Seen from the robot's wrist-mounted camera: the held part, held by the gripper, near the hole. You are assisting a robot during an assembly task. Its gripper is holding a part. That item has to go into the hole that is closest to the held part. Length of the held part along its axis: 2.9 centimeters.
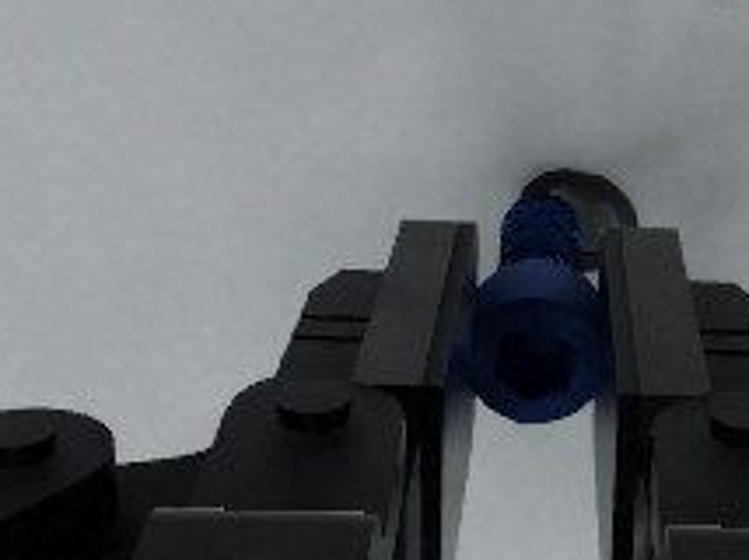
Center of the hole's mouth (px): (577, 221)
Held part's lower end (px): (541, 227)
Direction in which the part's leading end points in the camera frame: [0.03, -0.37, 0.93]
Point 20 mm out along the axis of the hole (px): (536, 340)
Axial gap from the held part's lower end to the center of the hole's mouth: 1.9 mm
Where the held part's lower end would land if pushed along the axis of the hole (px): (545, 217)
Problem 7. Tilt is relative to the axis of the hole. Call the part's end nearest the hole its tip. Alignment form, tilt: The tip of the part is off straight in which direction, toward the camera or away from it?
The tip is off straight by 13° away from the camera.
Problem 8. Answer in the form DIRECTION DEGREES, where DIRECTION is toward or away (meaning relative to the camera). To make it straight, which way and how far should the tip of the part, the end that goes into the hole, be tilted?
toward 13
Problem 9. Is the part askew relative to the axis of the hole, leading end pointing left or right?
Left
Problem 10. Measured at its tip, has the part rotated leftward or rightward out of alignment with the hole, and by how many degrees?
Leftward, 8°
